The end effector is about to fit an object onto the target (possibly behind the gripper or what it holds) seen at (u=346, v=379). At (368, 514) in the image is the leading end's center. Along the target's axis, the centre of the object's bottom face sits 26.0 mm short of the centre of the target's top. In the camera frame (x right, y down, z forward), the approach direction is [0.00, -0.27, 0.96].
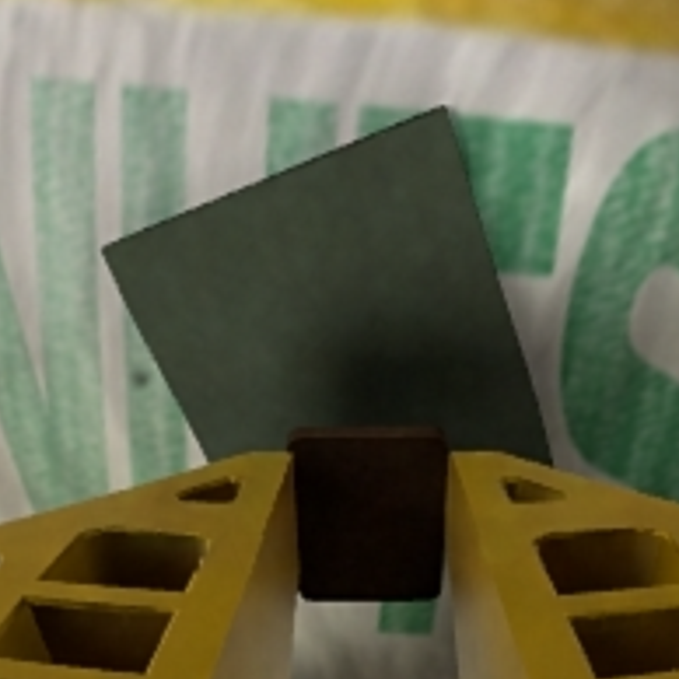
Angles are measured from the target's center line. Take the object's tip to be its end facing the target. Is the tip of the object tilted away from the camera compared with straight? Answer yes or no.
no

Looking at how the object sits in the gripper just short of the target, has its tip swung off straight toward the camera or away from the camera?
Its tip has swung 4° toward the camera.

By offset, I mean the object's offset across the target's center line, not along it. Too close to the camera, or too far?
Too far.

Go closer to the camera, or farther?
Closer.

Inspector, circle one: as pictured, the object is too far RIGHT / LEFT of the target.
Right

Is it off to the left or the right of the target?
right

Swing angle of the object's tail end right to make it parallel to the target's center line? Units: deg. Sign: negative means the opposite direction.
0

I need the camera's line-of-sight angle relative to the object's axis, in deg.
42

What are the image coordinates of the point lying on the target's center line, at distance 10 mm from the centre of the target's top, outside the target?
(344, 420)

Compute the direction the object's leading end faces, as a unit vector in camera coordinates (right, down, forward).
[0.00, -0.33, 0.94]

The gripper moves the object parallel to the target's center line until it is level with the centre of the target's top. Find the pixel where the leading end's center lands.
(369, 393)
